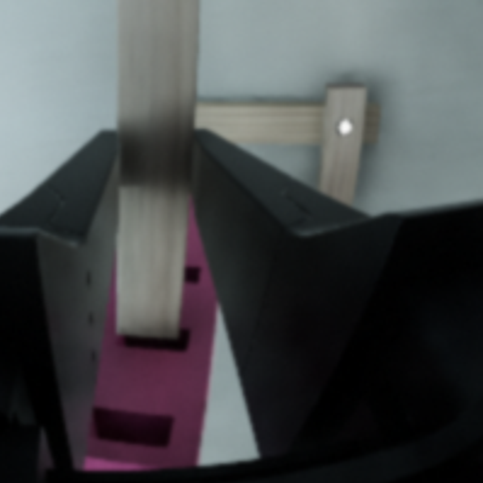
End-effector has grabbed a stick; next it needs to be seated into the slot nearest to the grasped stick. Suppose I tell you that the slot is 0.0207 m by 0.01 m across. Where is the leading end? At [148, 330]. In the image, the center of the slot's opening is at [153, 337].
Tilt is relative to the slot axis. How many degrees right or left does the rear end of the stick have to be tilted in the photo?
4° left.
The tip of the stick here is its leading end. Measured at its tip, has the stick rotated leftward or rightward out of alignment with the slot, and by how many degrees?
Leftward, 4°
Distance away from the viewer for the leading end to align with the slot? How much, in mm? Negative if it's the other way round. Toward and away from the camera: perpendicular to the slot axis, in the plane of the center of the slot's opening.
-2.2
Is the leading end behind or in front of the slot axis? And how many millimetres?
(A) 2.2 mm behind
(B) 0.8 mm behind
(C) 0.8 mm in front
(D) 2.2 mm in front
A
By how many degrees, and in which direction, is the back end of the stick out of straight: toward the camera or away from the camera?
4°, toward the camera
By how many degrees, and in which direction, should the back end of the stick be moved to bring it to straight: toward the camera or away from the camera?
4°, away from the camera
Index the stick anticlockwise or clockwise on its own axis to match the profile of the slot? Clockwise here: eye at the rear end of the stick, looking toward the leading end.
clockwise
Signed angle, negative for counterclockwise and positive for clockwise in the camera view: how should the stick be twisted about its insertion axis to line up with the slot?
8°
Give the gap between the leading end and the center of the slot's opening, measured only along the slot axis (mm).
1.1
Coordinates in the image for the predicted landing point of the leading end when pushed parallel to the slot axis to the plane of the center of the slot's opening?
[148, 333]
